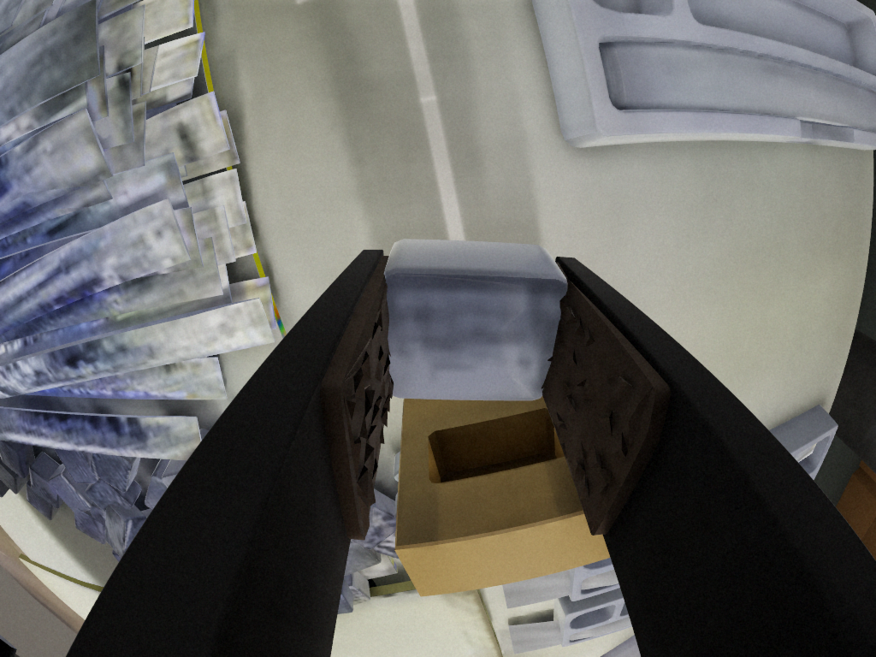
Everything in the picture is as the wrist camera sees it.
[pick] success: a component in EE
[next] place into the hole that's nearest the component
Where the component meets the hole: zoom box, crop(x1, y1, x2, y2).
crop(320, 240, 650, 570)
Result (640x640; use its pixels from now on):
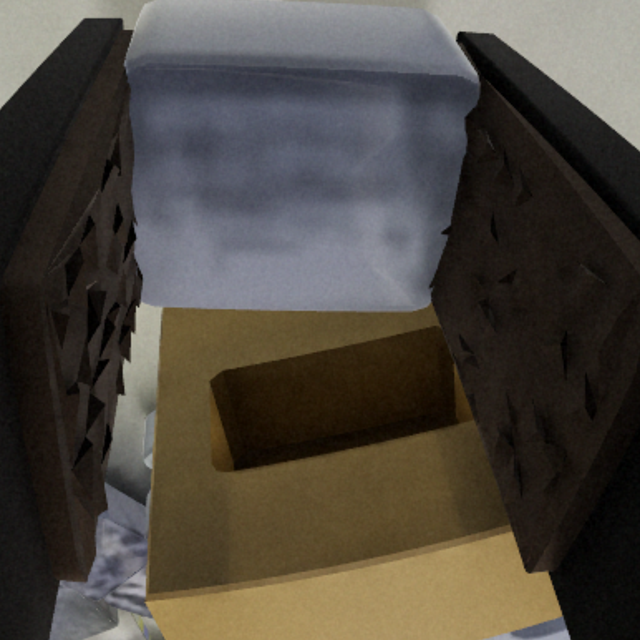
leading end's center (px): (280, 263)
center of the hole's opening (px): (341, 395)
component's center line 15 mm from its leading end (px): (290, 145)
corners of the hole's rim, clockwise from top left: (209, 372), (448, 322), (492, 415), (211, 474)
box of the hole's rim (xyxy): [209, 322, 492, 474]
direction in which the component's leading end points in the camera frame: [-0.03, 0.85, 0.53]
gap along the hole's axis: 0.0220 m
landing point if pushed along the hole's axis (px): (310, 409)
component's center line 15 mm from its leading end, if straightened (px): (255, 139)
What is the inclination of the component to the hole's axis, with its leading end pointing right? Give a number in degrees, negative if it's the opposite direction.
-13
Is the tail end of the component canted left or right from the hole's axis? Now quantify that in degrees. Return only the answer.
13° right
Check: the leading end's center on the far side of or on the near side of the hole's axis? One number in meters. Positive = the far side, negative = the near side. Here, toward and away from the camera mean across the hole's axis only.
-0.0016
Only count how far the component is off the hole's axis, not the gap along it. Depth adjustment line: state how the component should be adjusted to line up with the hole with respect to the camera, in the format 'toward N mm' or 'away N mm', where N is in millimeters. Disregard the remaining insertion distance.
away 1.6 mm
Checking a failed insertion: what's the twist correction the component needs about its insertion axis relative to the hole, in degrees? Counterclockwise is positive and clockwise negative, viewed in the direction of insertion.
3°
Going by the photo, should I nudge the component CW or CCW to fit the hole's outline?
Nudge it 3° CCW.
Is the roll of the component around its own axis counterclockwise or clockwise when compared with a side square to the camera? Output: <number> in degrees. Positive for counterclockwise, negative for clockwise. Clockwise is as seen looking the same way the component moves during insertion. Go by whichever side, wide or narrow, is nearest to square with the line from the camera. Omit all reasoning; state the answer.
6
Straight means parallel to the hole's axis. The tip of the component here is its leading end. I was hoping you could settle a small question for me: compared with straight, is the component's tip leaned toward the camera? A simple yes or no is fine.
No
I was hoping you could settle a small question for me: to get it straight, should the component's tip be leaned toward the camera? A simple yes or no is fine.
Yes
